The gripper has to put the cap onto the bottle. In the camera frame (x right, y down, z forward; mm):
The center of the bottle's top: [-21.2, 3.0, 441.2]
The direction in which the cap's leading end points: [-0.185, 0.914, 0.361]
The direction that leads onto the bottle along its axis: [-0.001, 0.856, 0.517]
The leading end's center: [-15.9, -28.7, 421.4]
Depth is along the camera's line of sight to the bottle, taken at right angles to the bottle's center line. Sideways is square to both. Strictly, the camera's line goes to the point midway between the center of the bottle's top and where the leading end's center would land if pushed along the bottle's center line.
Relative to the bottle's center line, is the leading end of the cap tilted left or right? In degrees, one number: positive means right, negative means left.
-11

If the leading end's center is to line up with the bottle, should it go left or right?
Left

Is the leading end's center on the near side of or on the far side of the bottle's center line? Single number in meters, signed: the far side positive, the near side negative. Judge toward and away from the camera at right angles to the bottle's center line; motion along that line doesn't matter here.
-0.0008

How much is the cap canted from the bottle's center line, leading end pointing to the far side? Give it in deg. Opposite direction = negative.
-9
